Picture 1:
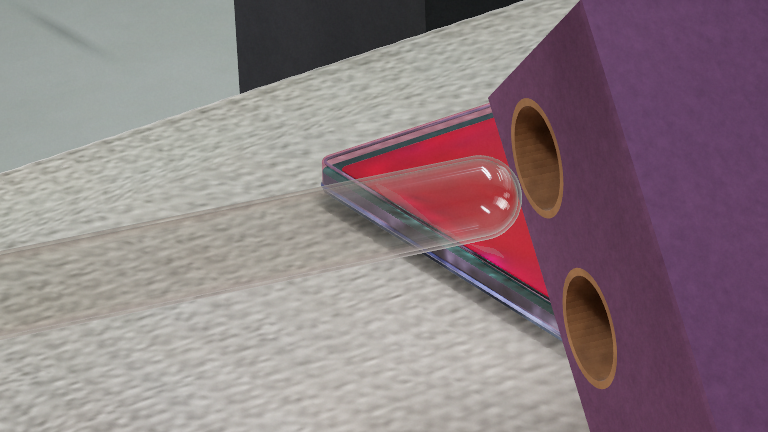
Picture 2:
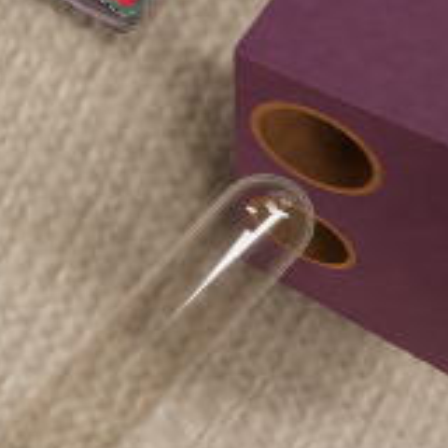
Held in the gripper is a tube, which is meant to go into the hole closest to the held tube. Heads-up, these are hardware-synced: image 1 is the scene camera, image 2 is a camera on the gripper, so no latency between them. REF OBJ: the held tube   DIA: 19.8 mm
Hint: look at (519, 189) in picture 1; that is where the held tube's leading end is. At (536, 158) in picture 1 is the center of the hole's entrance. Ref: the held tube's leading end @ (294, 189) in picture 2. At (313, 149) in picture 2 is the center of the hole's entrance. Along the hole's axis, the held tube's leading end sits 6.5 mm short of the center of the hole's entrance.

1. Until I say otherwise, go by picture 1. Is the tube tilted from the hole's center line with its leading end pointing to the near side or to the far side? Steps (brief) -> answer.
Leading end at (519, 189)
50 mm back along its center line: (313, 231)
If it were straight, that would be at (320, 233)
The difference has a component of 8.1 px to the far side
At about 1.34 px/mm, that's 8.1 / 1.34 = 6.0 mm
Its back end leans asin(6.0 / 50) = 7° that way, so its leading end points to the near side
Answer: near side

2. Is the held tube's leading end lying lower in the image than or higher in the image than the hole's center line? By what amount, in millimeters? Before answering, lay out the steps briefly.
Leading end at (519, 189), hole at (536, 158)
Gap along the axis ≈ 6.5 mm
Pushed straight in, it lands at (544, 184)
Its miss has a component of 26.9 px toward the bottom of the picture
Scale that way ≈ 4.27 px/mm
Offset = 26.9 / 4.27 = 6.3 mm
Answer: 6.3 mm lower

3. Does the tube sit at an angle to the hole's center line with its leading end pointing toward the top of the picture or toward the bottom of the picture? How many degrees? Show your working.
Leading end at (519, 189)
50 mm back along its center line: (313, 231)
If it were straight, that would be at (320, 233)
The difference has a component of 2.9 px toward the top of the picture
At about 4.36 px/mm, that's 2.9 / 4.36 = 0.7 mm
Its back end leans asin(0.7 / 50) = 1° that way, so its leading end points toward the bottom of the picture
Answer: 1 deg down
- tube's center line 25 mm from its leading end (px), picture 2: (214, 273)
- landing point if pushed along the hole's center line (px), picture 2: (311, 165)

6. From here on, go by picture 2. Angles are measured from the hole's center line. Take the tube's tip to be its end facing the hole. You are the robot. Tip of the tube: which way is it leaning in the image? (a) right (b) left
a
